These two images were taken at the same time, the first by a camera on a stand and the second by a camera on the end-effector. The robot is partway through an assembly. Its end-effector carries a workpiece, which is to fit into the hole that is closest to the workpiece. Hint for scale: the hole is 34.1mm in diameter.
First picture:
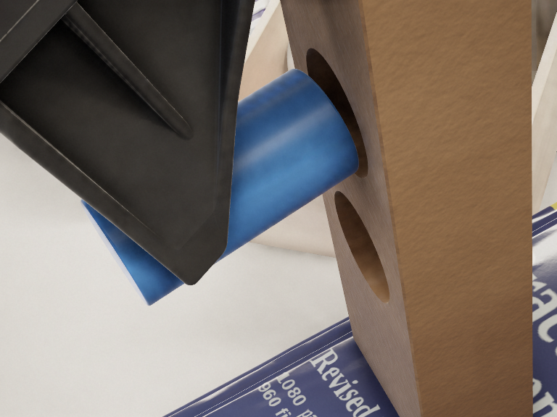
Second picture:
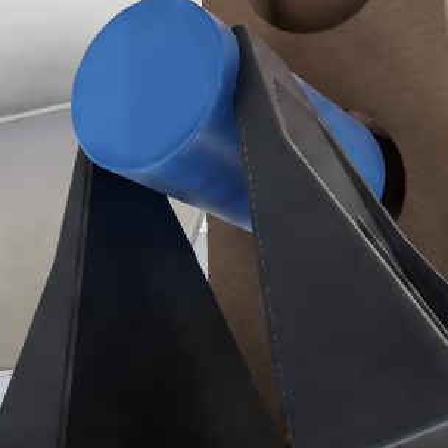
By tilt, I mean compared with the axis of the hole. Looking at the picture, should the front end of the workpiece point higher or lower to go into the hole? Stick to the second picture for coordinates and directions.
higher
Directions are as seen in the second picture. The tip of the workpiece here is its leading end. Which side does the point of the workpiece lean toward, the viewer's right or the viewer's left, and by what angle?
The viewer's right, 9.1°
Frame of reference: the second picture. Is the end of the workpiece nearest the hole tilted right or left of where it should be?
right
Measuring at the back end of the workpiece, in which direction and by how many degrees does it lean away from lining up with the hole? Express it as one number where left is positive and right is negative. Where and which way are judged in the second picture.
+9.1°
